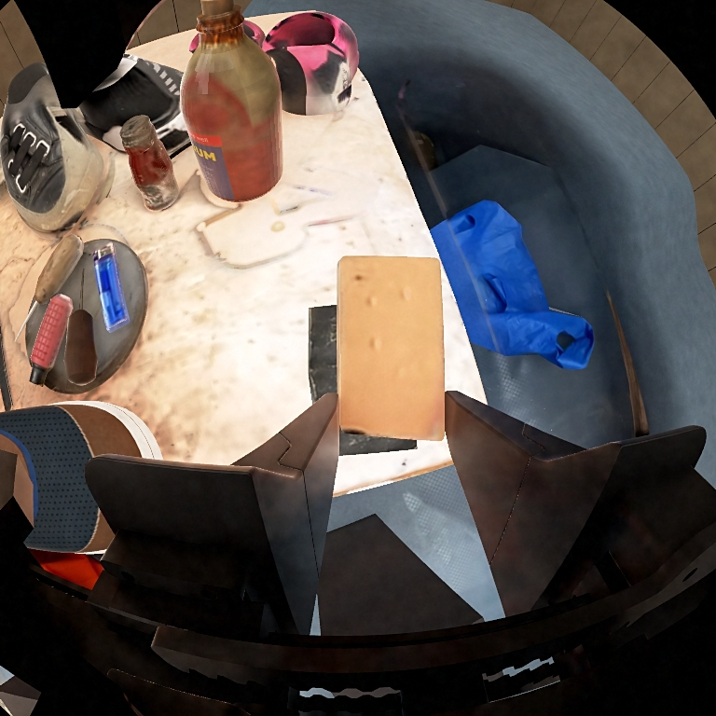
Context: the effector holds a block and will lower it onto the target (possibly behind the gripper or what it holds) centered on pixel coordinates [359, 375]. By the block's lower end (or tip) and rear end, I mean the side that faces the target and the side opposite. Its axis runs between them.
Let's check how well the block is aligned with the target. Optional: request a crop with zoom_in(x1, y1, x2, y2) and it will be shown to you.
zoom_in(170, 260, 500, 590)
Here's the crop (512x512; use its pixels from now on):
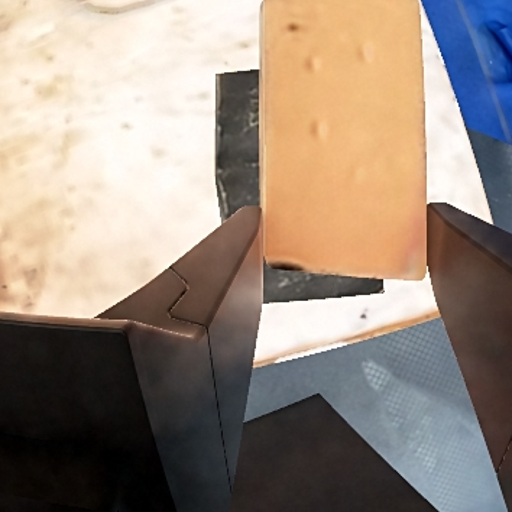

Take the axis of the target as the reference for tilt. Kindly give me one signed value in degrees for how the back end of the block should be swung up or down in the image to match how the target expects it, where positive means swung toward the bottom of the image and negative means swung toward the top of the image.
-9°

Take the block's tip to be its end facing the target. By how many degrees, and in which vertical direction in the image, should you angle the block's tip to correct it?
9° down

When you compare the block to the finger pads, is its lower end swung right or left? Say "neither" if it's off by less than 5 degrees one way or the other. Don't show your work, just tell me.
neither

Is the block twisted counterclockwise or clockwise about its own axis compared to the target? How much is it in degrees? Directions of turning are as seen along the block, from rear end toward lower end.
clockwise, 5 degrees

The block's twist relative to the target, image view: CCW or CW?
CW

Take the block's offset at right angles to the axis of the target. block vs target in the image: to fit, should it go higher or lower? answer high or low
high

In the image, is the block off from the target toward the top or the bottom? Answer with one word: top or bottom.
bottom
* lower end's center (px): (334, 129)
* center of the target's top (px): (294, 179)
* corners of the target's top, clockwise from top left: (205, 69), (351, 60), (386, 291), (229, 313)
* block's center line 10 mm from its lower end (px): (341, 123)
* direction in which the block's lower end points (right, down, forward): [-0.07, 0.08, 0.99]
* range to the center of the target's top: 23.5 cm
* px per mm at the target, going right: 2.2

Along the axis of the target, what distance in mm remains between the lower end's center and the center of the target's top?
Hard to tell from nearly end-on: about 93 to 117 mm. A look from the side would settle it.
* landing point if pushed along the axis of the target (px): (277, 201)
